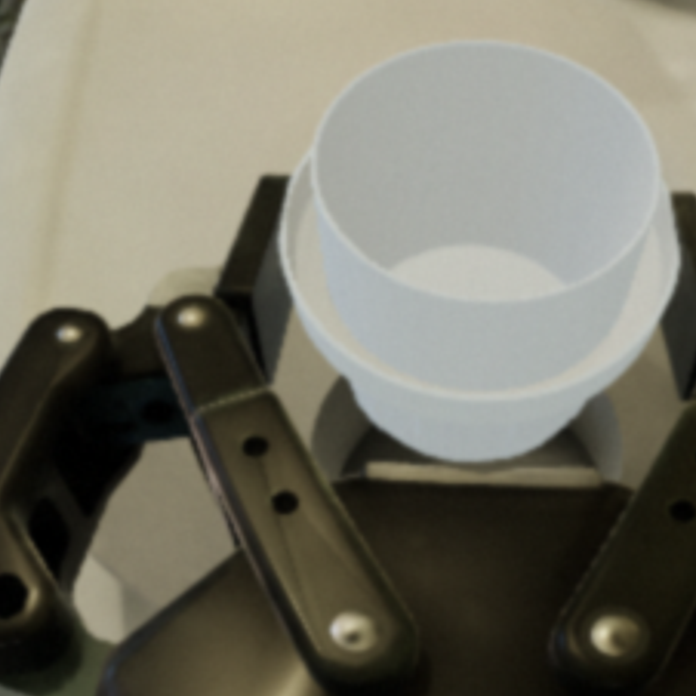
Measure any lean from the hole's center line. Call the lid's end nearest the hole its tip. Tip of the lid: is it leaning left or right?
Left.
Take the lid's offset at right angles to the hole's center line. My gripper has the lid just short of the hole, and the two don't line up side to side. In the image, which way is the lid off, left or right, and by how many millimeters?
Right, 2.0 mm
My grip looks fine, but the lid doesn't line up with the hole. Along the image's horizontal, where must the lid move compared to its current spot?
To the left of it.
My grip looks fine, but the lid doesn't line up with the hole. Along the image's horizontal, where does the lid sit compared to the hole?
To the right of it.
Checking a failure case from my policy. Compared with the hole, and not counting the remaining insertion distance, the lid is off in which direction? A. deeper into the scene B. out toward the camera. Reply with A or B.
A
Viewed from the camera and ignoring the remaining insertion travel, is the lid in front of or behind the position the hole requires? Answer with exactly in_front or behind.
behind
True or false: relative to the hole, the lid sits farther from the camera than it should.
True
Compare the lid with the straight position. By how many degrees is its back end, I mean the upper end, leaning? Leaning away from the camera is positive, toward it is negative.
-5°
